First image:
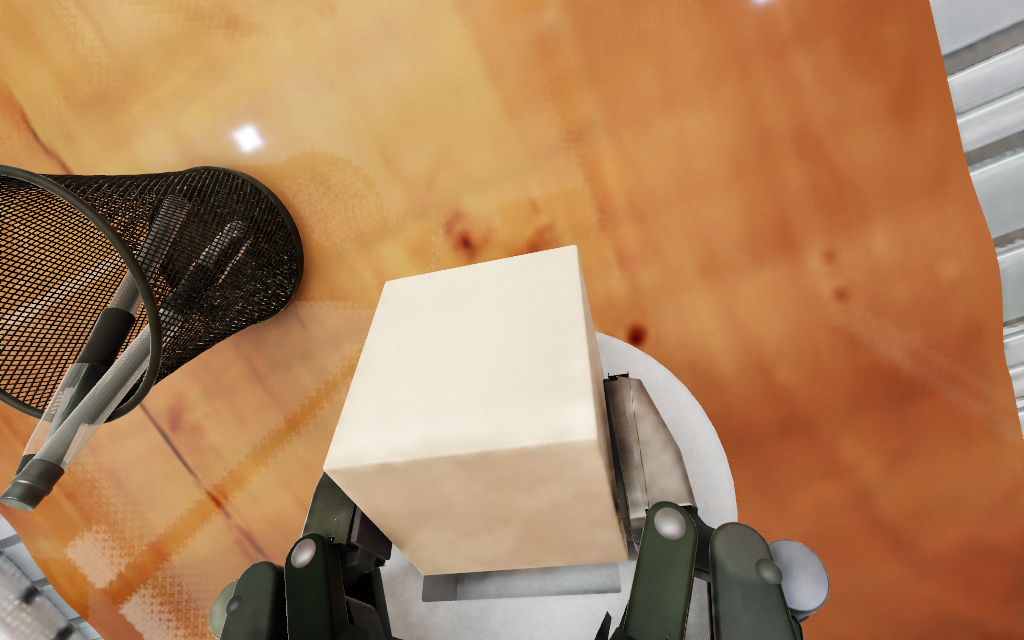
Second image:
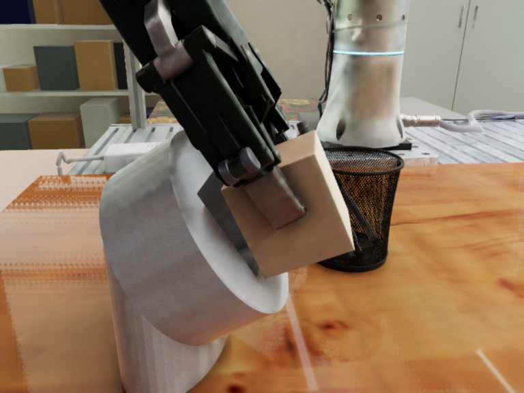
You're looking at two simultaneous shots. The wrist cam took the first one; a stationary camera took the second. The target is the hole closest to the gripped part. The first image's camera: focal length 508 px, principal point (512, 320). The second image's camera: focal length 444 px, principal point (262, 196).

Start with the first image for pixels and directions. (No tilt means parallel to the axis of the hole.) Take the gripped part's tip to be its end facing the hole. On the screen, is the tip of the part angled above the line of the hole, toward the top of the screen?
No
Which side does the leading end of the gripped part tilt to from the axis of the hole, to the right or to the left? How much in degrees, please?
1 degree right
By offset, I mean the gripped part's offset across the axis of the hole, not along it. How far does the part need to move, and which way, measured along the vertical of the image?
2.9 mm toward the bottom
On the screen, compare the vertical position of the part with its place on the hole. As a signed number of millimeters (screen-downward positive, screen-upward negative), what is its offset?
-2.9 mm
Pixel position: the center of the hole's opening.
(516, 487)
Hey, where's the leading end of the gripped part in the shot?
(523, 466)
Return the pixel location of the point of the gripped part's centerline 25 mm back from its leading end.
(503, 420)
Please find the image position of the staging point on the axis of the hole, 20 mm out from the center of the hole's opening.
(501, 463)
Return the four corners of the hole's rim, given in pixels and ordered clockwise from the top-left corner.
(439, 409), (597, 389), (621, 592), (421, 602)
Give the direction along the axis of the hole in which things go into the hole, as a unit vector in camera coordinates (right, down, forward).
[0.24, 0.60, 0.76]
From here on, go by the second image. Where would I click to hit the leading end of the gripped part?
(249, 216)
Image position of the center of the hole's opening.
(236, 216)
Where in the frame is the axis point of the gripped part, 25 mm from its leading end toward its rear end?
(284, 203)
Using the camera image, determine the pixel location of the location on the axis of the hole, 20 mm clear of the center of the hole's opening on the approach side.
(261, 203)
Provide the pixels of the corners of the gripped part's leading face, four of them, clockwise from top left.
(236, 160), (272, 237), (264, 279), (219, 190)
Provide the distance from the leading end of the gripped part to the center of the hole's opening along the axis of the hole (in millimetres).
9.7
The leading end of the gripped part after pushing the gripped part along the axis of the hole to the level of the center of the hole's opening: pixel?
(237, 223)
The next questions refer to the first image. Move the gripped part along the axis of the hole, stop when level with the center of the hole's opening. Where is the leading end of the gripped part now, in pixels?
(530, 477)
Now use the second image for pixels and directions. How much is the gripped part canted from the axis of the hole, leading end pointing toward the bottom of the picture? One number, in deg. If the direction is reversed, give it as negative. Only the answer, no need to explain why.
-8
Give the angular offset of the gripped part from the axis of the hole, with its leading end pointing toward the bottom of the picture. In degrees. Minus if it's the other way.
-8
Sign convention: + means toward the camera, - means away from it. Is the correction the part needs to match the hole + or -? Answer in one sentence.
The correction is -.
